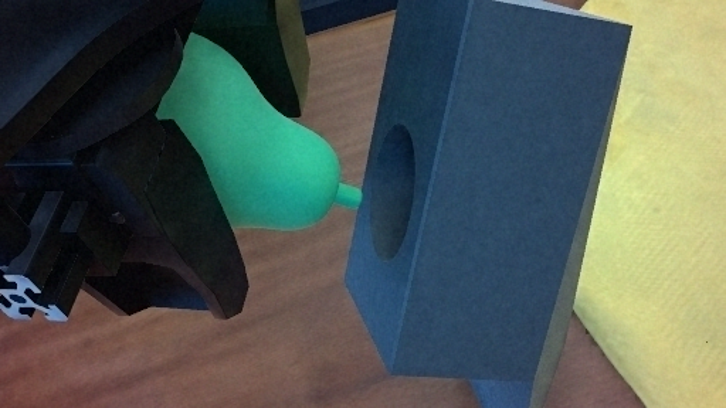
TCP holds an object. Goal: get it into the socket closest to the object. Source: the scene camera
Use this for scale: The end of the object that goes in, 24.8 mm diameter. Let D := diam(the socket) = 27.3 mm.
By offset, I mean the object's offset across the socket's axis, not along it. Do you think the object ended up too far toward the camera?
No
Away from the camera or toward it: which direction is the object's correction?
Toward the camera.
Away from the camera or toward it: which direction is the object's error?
Away from the camera.
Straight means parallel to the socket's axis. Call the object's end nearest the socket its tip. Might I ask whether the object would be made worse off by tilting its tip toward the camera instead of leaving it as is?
No
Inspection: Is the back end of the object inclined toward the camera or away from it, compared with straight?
The back end is inclined 6.3° toward the camera.
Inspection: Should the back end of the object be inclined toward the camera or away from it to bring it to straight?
The back end should be inclined 6.3° away from the camera.
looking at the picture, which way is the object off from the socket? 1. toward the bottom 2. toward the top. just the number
1
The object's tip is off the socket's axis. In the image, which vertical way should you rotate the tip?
Up
